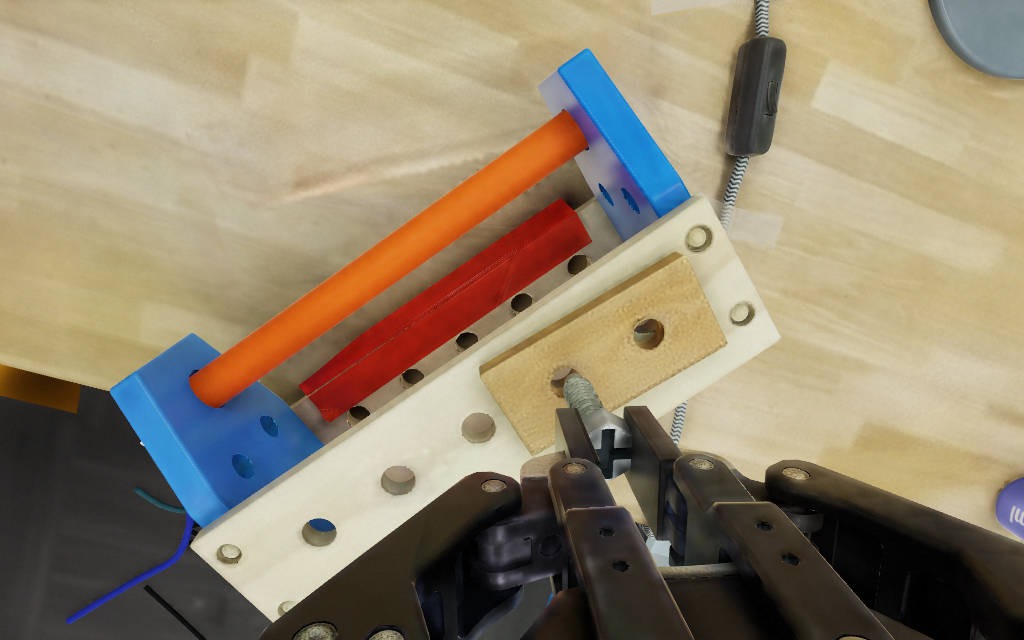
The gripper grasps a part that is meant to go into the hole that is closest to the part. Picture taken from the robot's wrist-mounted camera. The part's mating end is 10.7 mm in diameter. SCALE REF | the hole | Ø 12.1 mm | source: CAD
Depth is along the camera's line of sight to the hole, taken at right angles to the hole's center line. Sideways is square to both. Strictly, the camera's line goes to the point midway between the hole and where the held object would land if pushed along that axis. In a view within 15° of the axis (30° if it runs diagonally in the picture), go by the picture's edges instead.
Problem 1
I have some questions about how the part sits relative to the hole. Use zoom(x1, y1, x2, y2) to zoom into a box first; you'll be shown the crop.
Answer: zoom(520, 320, 640, 440)
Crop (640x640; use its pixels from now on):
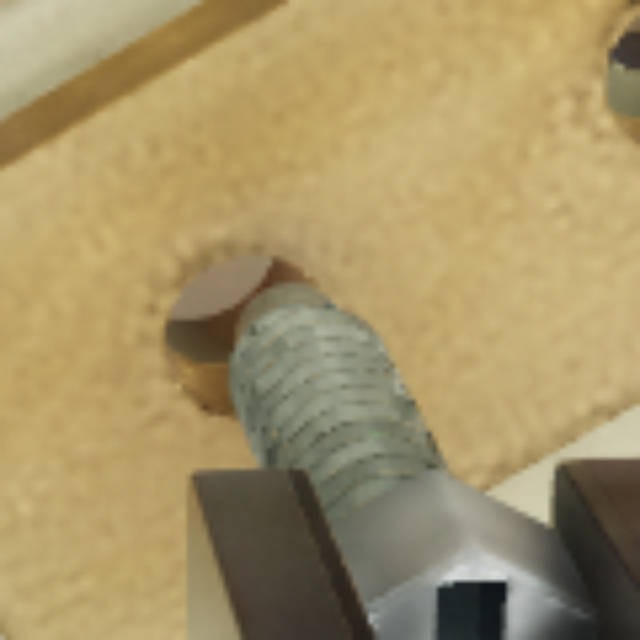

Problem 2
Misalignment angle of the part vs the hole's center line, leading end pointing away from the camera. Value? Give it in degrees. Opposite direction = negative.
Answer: -0.3

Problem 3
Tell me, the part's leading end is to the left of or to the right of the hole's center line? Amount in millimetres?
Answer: right, 2.7 mm

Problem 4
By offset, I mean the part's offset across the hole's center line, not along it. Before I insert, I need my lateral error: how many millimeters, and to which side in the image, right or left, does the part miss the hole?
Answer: 2.7 mm, right

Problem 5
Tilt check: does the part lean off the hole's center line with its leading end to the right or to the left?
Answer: right

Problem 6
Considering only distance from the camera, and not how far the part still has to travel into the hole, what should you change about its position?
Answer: Move it farther from the camera
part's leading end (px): (287, 328)
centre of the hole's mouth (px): (248, 337)
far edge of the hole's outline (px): (284, 405)
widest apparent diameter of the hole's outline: 168 px
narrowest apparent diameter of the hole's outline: 153 px
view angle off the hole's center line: 25.9 deg
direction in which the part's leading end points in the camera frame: [-0.08, -0.30, 0.95]
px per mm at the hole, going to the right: 13.9
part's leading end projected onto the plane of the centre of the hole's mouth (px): (270, 298)
